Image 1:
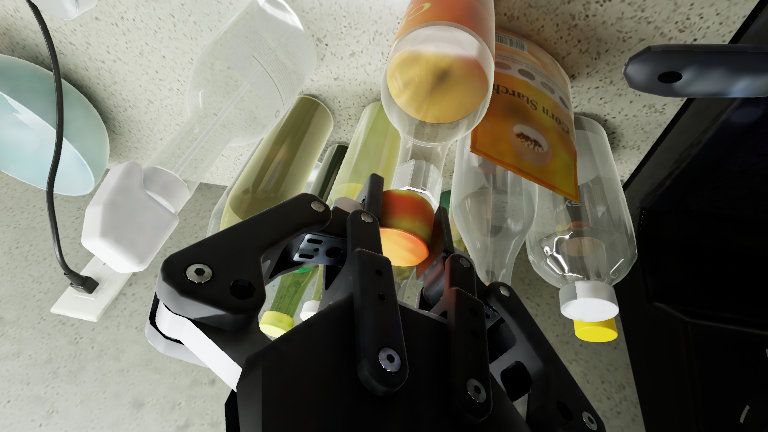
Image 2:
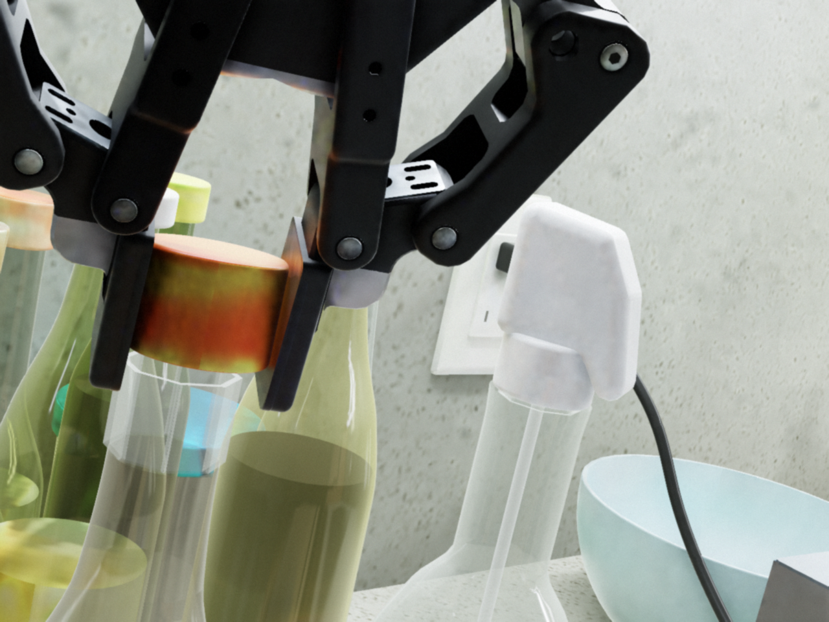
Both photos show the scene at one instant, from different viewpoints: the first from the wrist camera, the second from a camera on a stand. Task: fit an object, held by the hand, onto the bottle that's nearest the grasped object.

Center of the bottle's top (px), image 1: (412, 205)
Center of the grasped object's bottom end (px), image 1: (403, 209)
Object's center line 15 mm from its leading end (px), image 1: (396, 234)
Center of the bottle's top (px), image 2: (181, 367)
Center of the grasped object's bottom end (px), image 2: (196, 354)
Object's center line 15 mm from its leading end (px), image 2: (209, 285)
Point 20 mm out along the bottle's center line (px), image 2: (199, 275)
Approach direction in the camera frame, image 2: [-0.22, 0.96, 0.18]
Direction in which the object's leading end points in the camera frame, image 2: [-0.21, 0.97, 0.15]
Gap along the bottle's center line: 2.6 mm
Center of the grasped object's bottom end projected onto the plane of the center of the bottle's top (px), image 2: (194, 365)
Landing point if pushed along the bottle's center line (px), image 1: (403, 205)
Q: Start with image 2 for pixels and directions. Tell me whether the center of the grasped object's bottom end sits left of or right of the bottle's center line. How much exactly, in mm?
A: 2.5 mm right
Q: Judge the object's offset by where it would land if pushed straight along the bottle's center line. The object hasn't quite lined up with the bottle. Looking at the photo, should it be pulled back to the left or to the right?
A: It should be pulled back to the left.
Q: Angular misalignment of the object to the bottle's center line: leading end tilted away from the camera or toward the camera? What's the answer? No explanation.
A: Toward
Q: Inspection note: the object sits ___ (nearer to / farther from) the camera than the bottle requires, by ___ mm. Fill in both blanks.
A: Farther from, 3.3 mm
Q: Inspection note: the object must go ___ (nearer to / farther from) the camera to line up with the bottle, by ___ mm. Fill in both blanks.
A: Nearer to, 3.3 mm
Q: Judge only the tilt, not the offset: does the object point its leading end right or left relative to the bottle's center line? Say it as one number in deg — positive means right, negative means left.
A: 0
